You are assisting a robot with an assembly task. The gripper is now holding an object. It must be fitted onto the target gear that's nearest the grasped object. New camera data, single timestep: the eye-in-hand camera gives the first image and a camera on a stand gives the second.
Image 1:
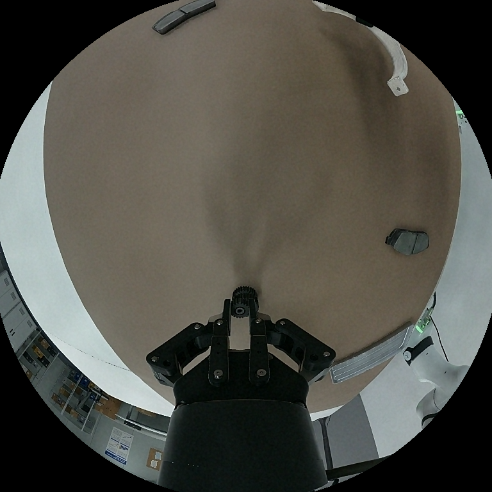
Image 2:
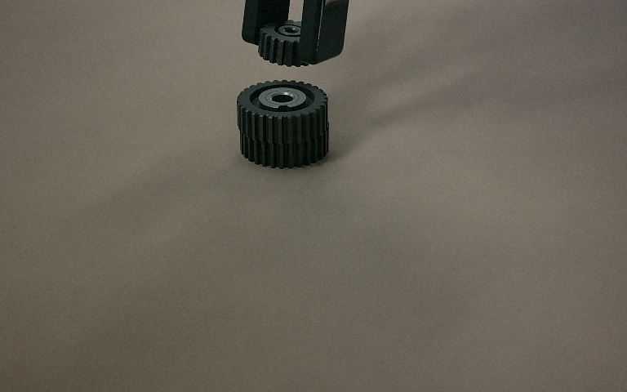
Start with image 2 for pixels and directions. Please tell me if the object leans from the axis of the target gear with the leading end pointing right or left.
Left

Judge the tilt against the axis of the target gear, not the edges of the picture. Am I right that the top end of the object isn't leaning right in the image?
No

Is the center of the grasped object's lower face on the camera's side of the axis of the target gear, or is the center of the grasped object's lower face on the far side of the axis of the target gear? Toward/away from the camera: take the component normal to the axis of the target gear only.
Far side

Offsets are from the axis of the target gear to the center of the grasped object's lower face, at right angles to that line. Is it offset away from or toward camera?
Away
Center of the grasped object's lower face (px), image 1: (239, 305)
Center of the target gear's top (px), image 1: (245, 308)
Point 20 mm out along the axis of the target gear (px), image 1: (245, 320)
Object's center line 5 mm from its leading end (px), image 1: (239, 308)
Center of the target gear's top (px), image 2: (282, 97)
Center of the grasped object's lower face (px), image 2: (288, 55)
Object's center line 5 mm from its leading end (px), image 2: (290, 42)
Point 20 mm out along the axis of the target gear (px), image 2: (281, 45)
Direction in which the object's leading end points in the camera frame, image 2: [-0.10, 0.88, 0.46]
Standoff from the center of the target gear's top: 10 mm
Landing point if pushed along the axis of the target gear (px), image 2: (289, 80)
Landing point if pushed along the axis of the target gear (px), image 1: (239, 299)
